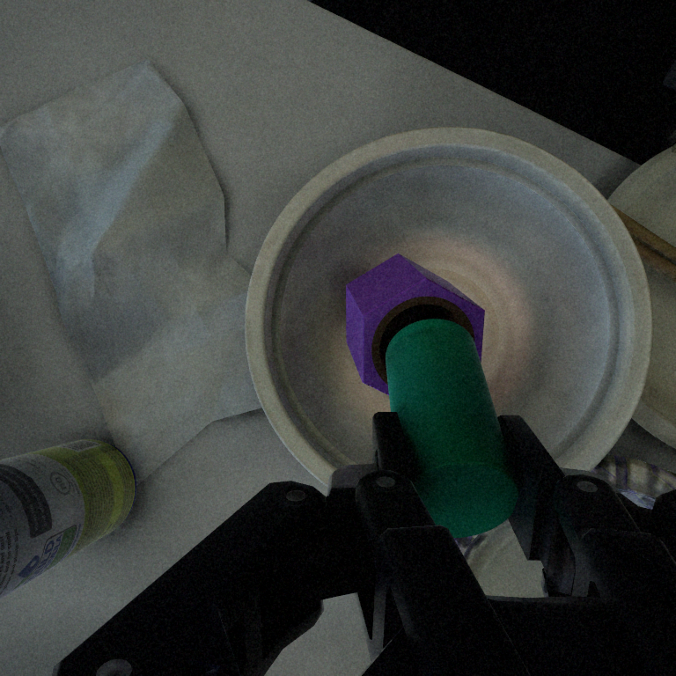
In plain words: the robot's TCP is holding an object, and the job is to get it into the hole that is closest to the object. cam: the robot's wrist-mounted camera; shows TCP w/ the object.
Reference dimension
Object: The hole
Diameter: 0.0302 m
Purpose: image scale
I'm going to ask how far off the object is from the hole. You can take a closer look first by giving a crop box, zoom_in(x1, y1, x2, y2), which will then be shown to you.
zoom_in(250, 220, 580, 550)
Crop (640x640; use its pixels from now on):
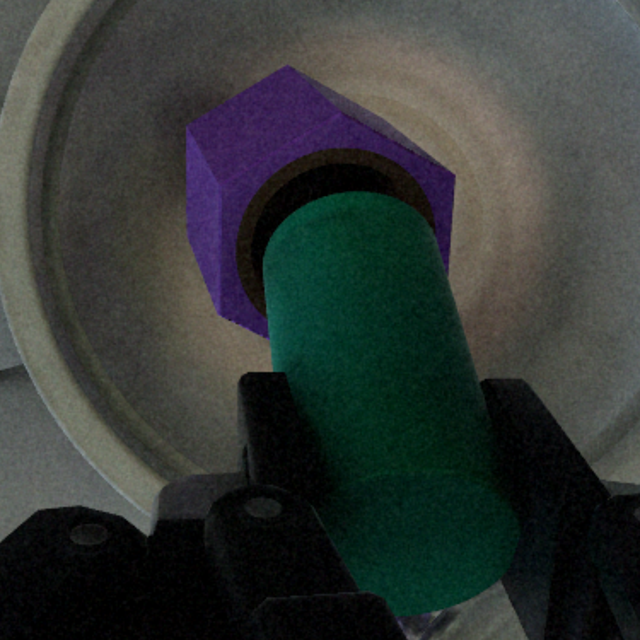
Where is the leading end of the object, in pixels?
[349, 261]
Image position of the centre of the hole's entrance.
[336, 246]
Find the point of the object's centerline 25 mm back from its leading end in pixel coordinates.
[370, 363]
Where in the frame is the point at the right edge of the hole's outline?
[420, 243]
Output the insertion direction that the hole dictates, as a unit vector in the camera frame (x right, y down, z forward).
[-0.11, -0.31, 0.94]
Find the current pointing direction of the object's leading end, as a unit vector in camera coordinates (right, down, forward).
[0.00, -0.60, 0.80]
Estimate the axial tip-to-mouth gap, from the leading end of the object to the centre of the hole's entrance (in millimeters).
7
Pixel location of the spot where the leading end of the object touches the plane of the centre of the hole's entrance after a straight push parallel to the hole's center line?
[338, 246]
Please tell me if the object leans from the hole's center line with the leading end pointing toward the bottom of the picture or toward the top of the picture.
Up
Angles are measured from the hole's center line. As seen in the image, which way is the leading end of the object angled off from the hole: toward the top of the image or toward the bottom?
top
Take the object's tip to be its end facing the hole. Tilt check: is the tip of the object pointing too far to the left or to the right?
right
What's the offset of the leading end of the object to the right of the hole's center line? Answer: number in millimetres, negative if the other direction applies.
0
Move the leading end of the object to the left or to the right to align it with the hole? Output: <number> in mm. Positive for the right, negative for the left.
0
